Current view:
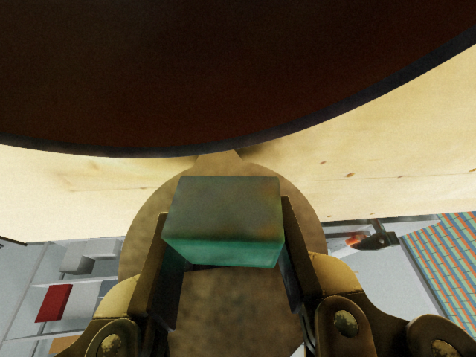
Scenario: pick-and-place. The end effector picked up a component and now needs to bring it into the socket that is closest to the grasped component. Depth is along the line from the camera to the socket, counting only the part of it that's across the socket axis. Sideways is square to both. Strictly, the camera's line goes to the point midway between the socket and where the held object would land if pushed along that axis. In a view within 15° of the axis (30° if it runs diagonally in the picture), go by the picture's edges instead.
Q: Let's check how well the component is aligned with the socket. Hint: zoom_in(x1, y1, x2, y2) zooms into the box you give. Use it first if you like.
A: zoom_in(160, 160, 340, 340)
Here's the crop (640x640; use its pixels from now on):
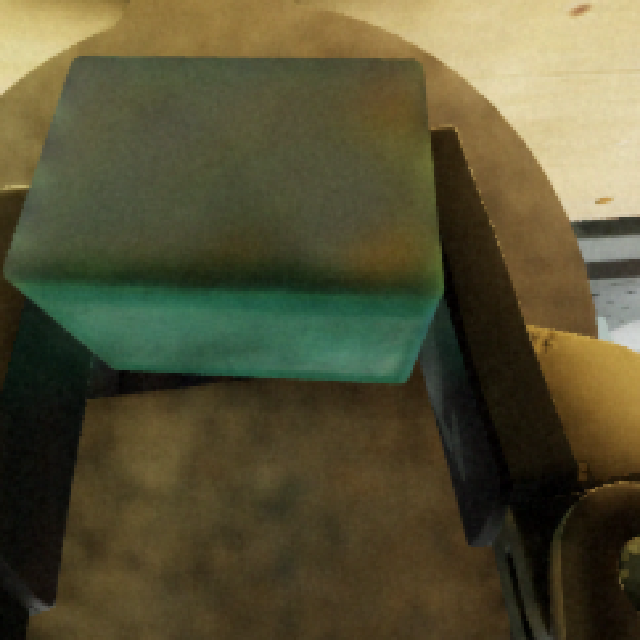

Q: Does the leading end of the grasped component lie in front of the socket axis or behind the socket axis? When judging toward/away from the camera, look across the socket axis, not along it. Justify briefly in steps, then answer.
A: Leading end at x=263, y=282, socket at x=222, y=279
Gap along the axis ≈ 10.7 mm
Pushed straight in, it lands at x=267, y=300
Its miss has a component of 36.5 px toward the viewer
Scale that way ≈ 6.33 px/mm
Offset = 36.5 / 6.33 = 5.8 mm
So: in front

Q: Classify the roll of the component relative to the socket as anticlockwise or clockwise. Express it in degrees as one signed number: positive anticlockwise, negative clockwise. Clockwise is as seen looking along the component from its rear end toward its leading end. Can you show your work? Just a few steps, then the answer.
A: Across its leading end, its midline runs from x=128, y=276 to x=403, y=287
Matched to the socket, that would run from x=125, y=299 to x=399, y=264
So it's rolled about 10° clockwise
So: -10

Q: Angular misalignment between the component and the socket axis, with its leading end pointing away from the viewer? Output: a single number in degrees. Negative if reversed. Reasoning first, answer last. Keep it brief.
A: Leading end at x=263, y=282
30 mm back along its center line: x=241, y=186
If it were straight, that would be at x=243, y=205
The difference has a component of 18.8 px away from the viewer
At about 8.79 px/mm, that's 18.8 / 8.79 = 2.1 mm
Its rear end leans asin(2.1 / 30) = 4° that way, so its leading end points toward the viewer
So: -4

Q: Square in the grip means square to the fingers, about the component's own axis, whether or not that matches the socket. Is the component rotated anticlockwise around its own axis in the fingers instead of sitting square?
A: no

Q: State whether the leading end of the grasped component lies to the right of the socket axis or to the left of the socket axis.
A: right

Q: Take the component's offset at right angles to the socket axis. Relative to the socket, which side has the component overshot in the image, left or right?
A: Right

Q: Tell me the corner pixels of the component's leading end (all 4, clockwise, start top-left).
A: x=144, y=196, x=398, y=203, x=408, y=387, x=109, y=371

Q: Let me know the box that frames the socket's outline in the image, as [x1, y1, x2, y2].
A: [80, 177, 375, 401]

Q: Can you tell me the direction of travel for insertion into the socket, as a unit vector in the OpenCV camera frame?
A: [0.05, 0.55, 0.84]

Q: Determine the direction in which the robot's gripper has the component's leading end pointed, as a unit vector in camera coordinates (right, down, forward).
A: [0.06, 0.61, 0.79]

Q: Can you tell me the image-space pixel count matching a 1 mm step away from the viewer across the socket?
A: 6.2

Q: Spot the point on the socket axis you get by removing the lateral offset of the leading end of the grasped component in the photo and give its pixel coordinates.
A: x=213, y=260

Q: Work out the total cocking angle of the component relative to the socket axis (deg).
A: 4
